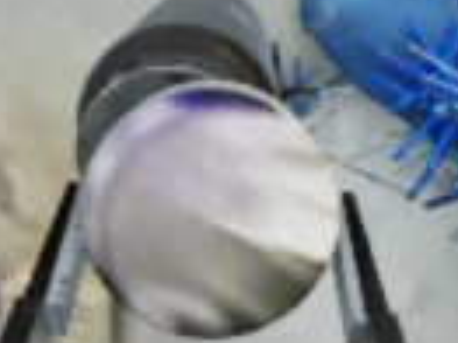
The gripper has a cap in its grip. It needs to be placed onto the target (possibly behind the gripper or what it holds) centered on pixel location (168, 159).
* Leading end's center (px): (211, 194)
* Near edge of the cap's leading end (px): (238, 83)
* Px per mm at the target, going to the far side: 3.0
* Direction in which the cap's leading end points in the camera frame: [0.05, -0.22, 0.97]
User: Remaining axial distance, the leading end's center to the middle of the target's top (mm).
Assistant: Unclear from this far: probably 0 to 15 mm. A closer look would settle it.
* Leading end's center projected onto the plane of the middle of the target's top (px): (212, 182)
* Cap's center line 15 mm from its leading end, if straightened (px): (208, 216)
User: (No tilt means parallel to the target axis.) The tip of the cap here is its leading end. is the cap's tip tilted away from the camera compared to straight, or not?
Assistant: yes
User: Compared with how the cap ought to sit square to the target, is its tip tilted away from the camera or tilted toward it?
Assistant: Away from the camera
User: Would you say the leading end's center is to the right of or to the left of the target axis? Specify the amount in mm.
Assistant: 15.1 mm right
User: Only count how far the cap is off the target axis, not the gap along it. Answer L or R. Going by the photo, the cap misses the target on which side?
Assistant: R
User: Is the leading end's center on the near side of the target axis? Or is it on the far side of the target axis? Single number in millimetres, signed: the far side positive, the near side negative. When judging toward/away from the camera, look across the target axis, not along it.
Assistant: 4.2
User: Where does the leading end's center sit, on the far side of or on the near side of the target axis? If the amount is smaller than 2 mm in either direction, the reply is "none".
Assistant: Far side
